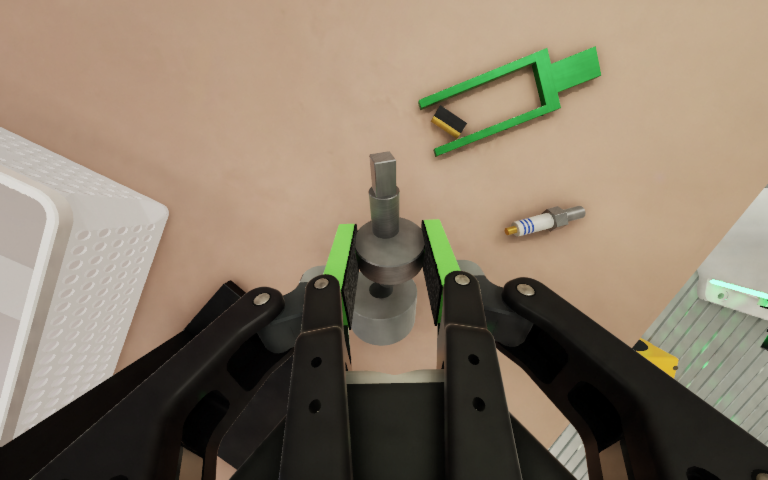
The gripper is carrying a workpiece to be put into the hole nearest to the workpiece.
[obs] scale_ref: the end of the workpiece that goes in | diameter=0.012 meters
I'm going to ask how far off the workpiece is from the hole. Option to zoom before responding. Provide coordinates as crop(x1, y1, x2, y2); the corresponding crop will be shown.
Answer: crop(350, 210, 460, 320)
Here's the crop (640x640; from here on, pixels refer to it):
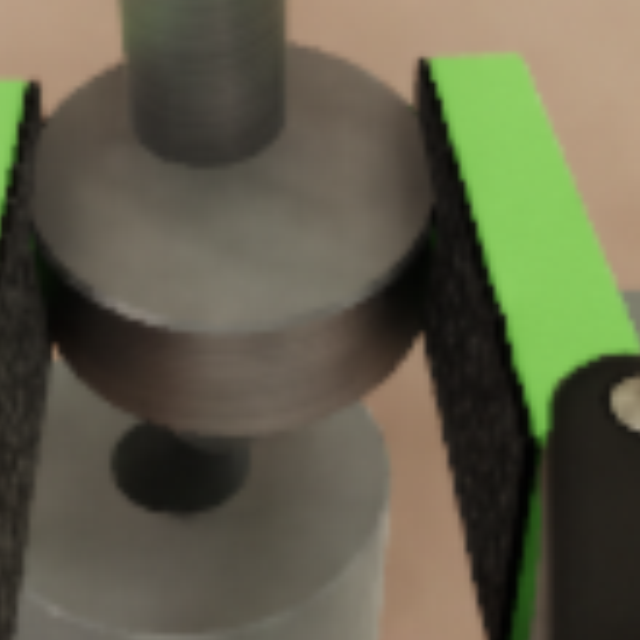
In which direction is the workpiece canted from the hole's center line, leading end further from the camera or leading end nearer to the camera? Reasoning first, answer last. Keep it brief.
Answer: If it were straight, the workpiece would be seen about 46° from end-on
It's seen about 36° from end-on
Its rear end leans 46 - 36 = 10° nearer to the camera, so its leading end points further from the camera
Final answer: further
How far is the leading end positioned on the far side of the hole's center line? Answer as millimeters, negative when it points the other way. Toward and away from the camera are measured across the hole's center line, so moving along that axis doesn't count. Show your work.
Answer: Leading end at (221, 410), hole at (180, 460)
Gap along the axis ≈ 7.6 mm
Pushed straight in, it lands at (222, 457)
Its miss has a component of 1.6 px further from the camera
Scale that way ≈ 6.42 px/mm
Offset = 1.6 / 6.42 = 0.2 mm
Final answer: 0.2
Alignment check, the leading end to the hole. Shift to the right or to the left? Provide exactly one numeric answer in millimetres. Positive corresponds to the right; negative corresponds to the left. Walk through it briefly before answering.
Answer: Leading end at (221, 410), hole at (180, 460)
Gap along the axis ≈ 7.6 mm
Pushed straight in, it lands at (222, 457)
Its miss has a component of 41.7 px to the right
Scale that way ≈ 8.65 px/mm
Offset = 41.7 / 8.65 = 4.8 mm
Final answer: -4.8
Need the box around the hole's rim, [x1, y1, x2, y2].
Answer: [110, 411, 250, 514]
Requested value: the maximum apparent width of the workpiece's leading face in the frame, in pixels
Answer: 107
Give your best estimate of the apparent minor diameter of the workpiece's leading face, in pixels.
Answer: 88
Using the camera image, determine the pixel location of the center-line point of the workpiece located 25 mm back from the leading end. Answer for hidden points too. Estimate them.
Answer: (214, 261)
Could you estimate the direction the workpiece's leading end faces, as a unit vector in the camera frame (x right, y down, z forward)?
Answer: [0.04, 0.72, 0.70]
